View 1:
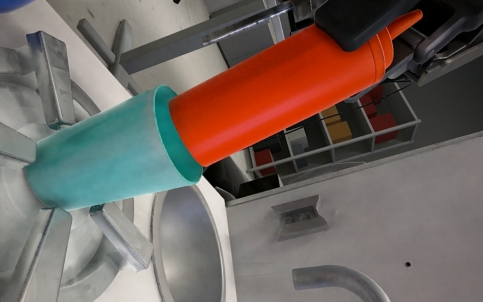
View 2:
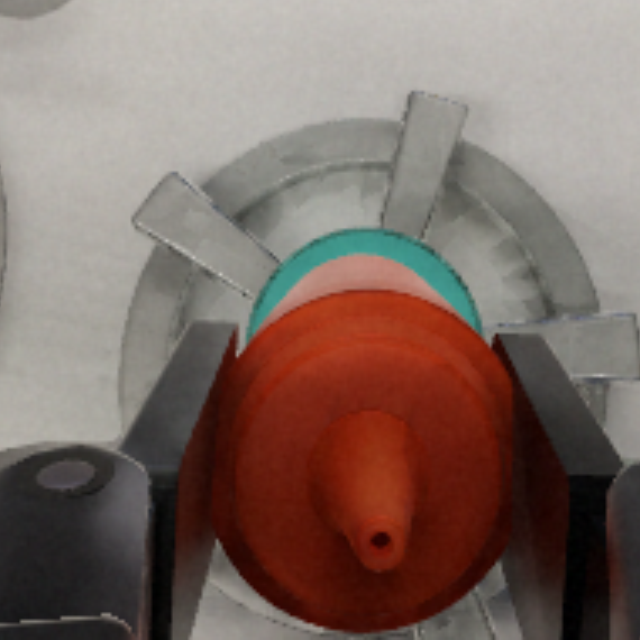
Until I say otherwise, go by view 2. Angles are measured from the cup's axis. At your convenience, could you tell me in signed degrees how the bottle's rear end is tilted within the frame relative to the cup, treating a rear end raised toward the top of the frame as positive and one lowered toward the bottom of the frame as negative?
-10°
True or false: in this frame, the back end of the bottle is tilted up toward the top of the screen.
False
